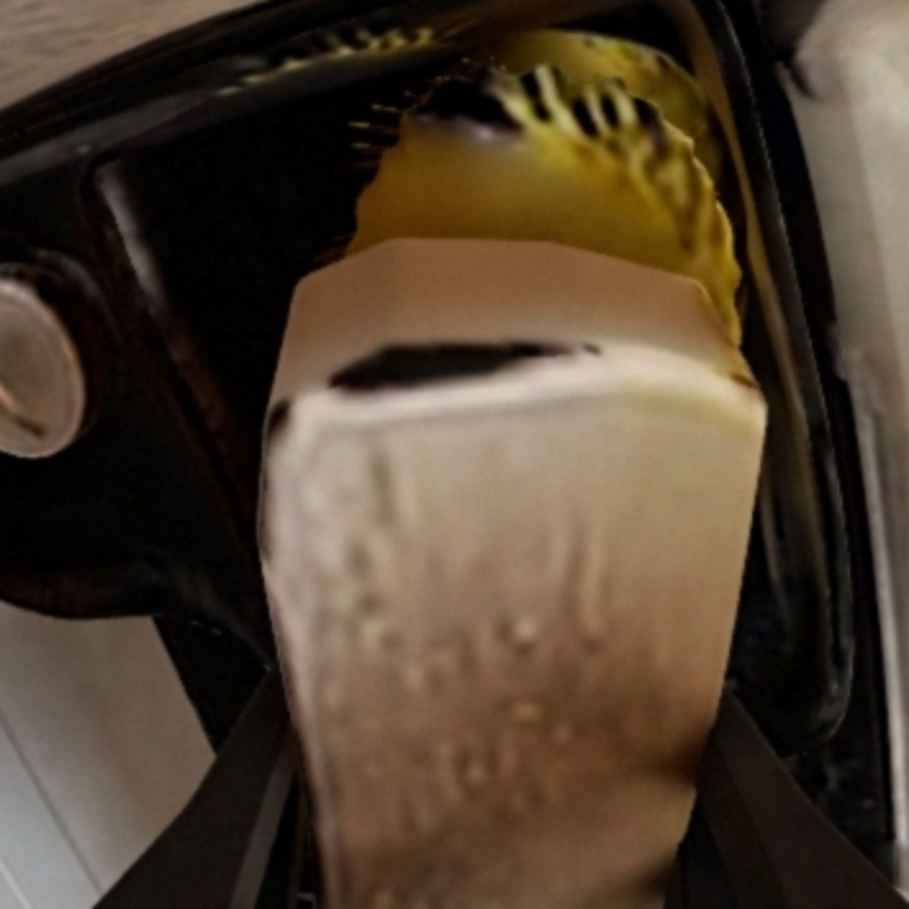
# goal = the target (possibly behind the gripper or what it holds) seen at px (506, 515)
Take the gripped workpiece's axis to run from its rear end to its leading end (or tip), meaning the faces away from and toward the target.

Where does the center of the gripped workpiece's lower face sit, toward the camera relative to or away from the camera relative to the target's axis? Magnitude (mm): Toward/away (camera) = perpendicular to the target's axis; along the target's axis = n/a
toward, 1 mm
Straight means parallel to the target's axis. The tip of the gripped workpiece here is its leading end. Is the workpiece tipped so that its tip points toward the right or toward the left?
Its tip points toward the left.
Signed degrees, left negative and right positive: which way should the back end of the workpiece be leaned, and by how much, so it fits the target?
-15.8°
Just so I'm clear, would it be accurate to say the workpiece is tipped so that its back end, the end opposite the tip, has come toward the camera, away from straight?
No
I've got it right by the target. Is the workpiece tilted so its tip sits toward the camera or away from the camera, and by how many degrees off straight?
Tip toward the camera, 4.1°
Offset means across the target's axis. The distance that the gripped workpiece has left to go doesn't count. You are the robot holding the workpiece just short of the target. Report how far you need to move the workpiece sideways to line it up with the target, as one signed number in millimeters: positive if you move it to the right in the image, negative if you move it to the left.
-1 mm
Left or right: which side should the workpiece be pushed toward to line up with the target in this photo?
left
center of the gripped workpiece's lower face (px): (488, 569)
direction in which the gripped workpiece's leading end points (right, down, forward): [0.02, -0.62, 0.78]
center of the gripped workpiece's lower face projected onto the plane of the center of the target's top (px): (513, 511)
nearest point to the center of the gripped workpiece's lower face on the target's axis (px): (480, 573)
